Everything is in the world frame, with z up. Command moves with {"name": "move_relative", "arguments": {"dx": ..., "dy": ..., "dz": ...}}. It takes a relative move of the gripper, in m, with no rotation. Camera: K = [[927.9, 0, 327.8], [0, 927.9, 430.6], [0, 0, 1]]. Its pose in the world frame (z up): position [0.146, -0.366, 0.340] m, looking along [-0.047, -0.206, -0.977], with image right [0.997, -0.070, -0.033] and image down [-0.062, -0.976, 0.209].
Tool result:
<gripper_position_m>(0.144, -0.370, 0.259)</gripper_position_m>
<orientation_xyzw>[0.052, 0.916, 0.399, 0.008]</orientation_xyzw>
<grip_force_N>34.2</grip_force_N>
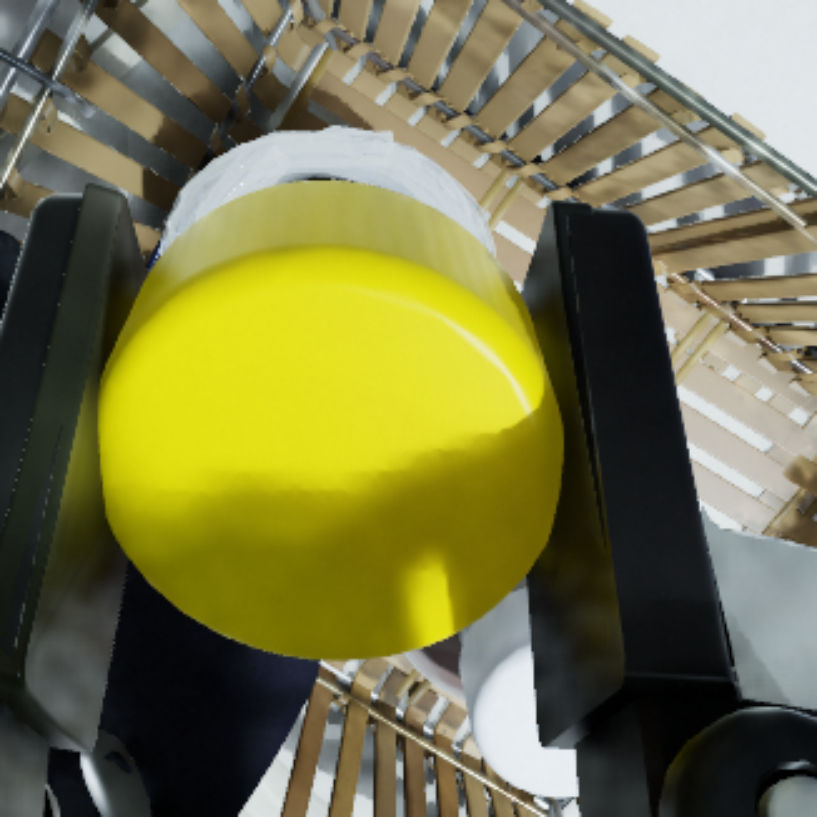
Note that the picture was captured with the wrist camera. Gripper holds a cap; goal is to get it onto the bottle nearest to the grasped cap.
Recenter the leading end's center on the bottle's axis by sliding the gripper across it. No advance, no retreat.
{"name": "move_relative", "arguments": {"dx": 0.001, "dy": 0.007, "dz": 0.000}}
